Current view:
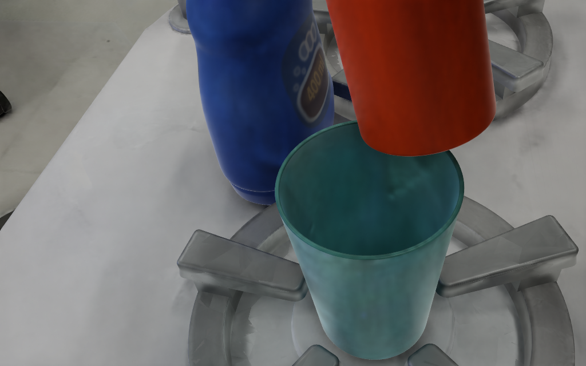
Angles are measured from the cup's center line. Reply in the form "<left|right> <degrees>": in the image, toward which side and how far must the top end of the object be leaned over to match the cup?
right 11
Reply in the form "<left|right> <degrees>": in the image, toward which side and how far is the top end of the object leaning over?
left 11
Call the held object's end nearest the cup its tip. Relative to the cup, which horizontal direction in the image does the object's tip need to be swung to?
Left
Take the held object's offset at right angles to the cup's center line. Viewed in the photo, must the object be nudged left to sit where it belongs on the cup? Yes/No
Yes
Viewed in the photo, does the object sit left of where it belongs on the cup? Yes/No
No
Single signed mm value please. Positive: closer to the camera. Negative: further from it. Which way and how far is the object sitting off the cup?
-15
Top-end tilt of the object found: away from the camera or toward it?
The top end is tilted 12° away from the camera.
